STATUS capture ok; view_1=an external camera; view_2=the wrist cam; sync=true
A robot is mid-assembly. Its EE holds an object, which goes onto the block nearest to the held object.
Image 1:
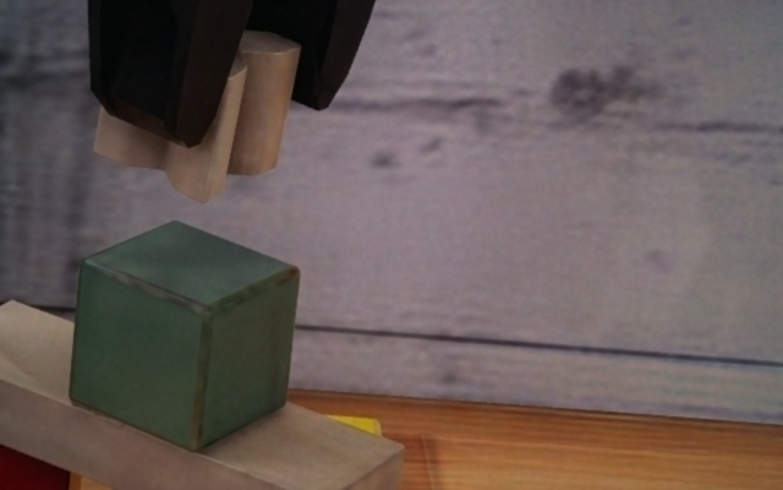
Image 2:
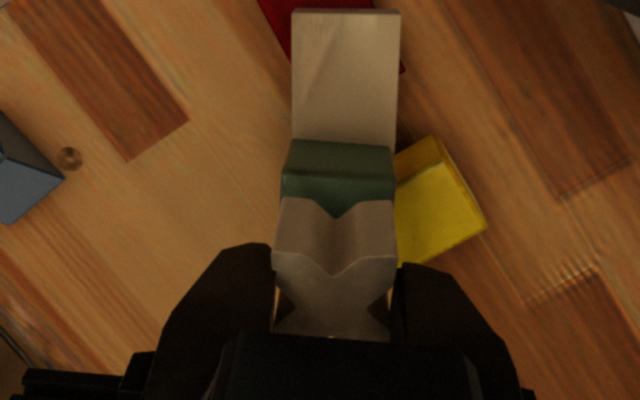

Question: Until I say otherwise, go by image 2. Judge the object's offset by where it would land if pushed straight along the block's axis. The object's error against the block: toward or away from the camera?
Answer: Toward
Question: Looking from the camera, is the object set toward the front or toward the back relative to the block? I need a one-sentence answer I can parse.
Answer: It is set toward the front.
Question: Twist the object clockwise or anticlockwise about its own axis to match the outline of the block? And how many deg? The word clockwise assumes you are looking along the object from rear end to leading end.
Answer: 3 degrees clockwise
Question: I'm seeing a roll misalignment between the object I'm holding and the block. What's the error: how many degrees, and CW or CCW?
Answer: 3° CCW
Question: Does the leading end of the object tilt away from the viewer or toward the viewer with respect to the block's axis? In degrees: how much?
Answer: 6 degrees toward
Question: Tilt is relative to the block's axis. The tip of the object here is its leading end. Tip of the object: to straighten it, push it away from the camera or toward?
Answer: Away
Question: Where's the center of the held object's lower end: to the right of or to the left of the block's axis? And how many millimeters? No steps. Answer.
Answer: 0 mm
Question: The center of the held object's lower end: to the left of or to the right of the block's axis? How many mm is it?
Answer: 0 mm
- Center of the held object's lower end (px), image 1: (186, 159)
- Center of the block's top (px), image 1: (191, 261)
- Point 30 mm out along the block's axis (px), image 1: (207, 106)
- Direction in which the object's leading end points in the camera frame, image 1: [-0.20, 0.88, 0.44]
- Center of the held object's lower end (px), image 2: (335, 246)
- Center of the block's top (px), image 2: (334, 228)
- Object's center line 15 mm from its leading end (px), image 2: (333, 282)
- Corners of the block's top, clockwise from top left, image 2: (281, 167), (398, 177), (385, 285), (274, 276)
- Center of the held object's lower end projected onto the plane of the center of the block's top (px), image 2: (335, 215)
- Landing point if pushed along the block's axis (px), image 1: (176, 255)
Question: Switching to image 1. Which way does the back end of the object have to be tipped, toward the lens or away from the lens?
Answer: Away from the lens
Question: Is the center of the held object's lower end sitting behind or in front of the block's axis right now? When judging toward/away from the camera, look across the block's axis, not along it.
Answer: Behind
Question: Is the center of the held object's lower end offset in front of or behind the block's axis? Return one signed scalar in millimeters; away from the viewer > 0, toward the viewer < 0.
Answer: 2
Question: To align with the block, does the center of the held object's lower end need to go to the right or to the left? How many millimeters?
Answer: 3 mm right
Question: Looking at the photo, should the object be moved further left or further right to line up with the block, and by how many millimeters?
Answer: Further right, 3 mm
